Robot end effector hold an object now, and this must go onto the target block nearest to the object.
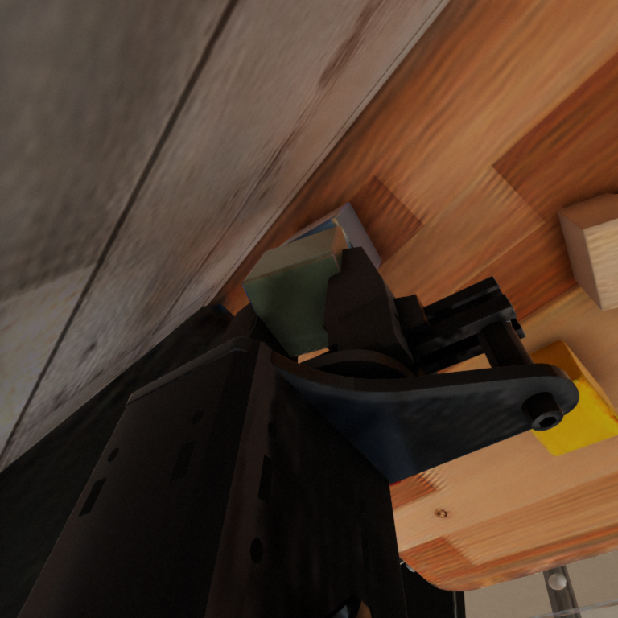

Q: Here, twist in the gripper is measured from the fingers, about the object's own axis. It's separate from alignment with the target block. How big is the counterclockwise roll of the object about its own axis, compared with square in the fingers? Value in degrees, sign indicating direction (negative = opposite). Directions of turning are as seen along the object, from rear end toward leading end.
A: -11

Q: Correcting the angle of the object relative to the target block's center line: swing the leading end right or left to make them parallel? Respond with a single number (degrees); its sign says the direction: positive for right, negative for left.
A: 8

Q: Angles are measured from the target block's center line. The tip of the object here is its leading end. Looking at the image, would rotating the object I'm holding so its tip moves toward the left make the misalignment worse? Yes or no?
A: Yes

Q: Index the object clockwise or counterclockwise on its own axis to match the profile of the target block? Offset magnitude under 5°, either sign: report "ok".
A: Counterclockwise

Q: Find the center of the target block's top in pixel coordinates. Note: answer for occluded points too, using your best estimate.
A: [321, 268]

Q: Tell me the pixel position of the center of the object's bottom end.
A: [315, 274]

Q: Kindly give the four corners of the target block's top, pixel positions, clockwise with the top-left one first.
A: [271, 252], [333, 215], [373, 284], [310, 313]

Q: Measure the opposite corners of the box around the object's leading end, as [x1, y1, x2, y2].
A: [263, 223, 367, 319]

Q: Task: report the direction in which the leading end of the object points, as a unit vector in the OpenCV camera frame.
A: [0.13, -0.45, 0.88]

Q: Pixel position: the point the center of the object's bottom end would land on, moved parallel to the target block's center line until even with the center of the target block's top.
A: [321, 267]

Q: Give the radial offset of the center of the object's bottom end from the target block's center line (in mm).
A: 0 mm
